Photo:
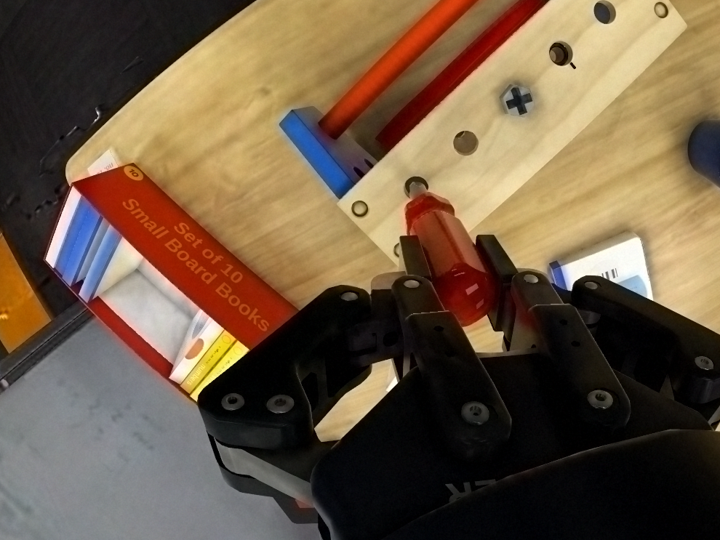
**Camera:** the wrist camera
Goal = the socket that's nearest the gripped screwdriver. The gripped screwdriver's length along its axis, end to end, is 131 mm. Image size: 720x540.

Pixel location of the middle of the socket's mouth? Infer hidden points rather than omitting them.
(416, 188)

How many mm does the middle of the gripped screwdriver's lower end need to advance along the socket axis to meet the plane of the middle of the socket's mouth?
Unclear from nearly end-on: roughly 0 to 23 mm. A side view would settle it.

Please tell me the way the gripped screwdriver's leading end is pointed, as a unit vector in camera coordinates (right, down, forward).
[-0.02, -0.37, 0.93]

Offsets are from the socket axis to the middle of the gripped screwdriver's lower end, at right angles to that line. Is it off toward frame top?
Yes

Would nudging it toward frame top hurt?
Yes

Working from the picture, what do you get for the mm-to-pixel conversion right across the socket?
1.7

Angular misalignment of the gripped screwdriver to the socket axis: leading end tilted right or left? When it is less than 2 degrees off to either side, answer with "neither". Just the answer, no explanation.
Left

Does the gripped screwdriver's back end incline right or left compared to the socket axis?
Right

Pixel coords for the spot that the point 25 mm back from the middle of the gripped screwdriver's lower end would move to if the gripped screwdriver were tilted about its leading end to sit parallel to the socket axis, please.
(412, 194)

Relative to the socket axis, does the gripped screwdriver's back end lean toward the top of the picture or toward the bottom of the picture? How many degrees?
4 degrees down

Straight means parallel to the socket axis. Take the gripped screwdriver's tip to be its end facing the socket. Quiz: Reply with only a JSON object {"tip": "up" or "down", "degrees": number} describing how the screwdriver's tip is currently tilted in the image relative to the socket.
{"tip": "up", "degrees": 4}

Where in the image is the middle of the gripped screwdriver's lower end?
(414, 184)

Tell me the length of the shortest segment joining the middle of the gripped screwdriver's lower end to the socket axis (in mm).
2.8
